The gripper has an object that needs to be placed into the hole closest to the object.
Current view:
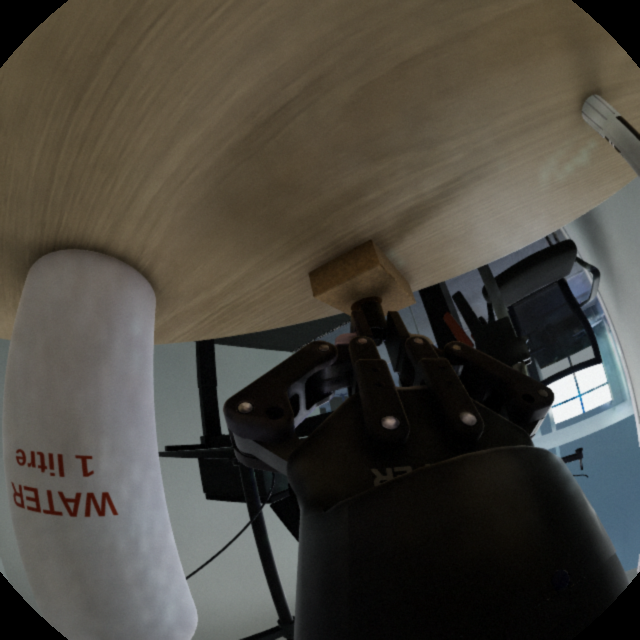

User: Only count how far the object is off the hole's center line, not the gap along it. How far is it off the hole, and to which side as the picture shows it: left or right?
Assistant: 2 mm to the right
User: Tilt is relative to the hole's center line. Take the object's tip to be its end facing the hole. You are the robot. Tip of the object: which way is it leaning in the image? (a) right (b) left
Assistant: a
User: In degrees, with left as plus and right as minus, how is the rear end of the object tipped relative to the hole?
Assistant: +6°
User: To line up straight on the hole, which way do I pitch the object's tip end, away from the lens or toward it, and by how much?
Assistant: Toward the lens, 21°
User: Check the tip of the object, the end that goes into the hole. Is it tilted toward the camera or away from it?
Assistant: Away from it
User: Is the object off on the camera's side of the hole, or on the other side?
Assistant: the camera's side
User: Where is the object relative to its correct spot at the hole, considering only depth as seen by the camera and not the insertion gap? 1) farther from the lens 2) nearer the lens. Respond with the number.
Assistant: 2
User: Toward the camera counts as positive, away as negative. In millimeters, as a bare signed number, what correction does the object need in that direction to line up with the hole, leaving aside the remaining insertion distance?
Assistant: -4
